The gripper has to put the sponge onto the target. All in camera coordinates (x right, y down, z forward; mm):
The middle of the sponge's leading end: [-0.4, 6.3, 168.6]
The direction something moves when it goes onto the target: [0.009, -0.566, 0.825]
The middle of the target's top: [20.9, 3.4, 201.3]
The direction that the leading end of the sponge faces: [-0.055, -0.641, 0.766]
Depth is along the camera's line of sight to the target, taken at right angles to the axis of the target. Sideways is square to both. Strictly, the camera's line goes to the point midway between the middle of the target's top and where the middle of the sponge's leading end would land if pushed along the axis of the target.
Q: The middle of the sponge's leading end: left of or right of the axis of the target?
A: Left

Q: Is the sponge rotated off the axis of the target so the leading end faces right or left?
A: Left

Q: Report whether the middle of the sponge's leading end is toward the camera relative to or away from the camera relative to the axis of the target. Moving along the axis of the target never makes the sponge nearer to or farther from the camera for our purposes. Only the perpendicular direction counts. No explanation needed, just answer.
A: Toward

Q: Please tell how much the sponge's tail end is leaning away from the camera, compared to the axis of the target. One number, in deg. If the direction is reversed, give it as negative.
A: 5.8
